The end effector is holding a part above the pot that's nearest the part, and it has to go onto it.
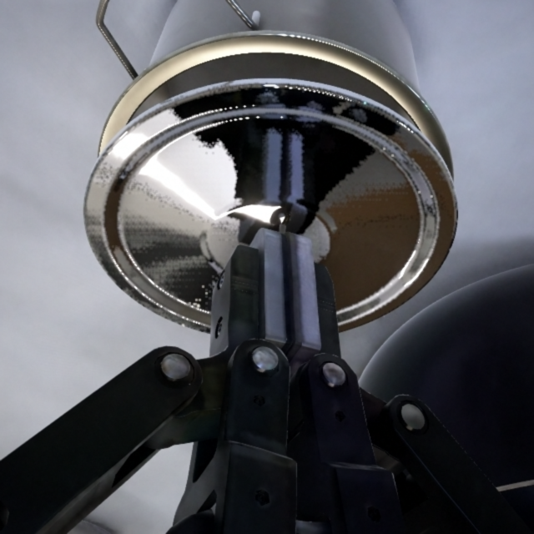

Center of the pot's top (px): (272, 201)
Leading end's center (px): (270, 235)
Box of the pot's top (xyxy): [96, 32, 453, 311]
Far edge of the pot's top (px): (261, 310)
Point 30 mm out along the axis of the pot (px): (264, 281)
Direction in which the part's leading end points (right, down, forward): [0.01, -0.77, 0.64]
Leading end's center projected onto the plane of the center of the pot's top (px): (272, 213)
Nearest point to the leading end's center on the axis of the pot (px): (270, 223)
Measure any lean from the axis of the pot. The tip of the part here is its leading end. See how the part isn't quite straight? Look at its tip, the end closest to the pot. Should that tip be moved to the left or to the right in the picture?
Right
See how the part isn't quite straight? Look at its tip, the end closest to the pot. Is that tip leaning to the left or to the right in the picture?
Left
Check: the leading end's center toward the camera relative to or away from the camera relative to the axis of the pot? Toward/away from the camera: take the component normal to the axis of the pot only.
Away
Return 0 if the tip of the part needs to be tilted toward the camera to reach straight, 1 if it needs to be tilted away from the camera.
1
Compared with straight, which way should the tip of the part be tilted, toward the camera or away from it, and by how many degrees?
Away from the camera, 3°
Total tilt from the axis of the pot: 5 degrees
